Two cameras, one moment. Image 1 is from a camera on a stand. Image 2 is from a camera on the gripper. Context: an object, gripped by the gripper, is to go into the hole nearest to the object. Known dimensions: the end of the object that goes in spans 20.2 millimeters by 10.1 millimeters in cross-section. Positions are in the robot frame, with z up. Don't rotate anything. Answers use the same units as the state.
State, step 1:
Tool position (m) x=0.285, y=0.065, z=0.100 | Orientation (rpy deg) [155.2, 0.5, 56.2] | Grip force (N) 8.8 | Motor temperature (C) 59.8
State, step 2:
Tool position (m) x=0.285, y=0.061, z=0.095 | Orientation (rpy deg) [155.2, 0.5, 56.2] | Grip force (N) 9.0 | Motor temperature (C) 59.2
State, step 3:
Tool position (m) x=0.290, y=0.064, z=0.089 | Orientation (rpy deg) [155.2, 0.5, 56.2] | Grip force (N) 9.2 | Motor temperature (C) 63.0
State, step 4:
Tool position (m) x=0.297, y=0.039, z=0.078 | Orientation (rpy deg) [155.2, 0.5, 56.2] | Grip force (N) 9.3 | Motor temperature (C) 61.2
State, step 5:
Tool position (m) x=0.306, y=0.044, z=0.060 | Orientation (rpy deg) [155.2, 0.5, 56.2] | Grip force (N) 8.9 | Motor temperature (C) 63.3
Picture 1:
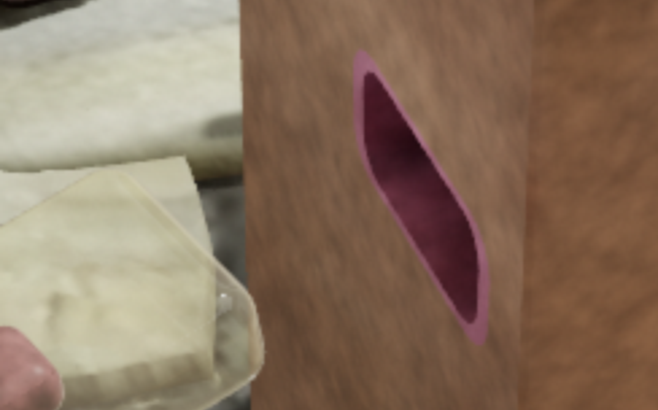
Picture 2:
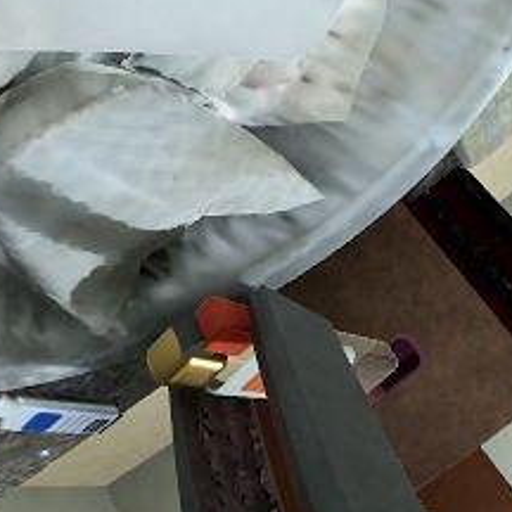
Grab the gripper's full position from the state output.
x=0.306, y=0.044, z=0.060
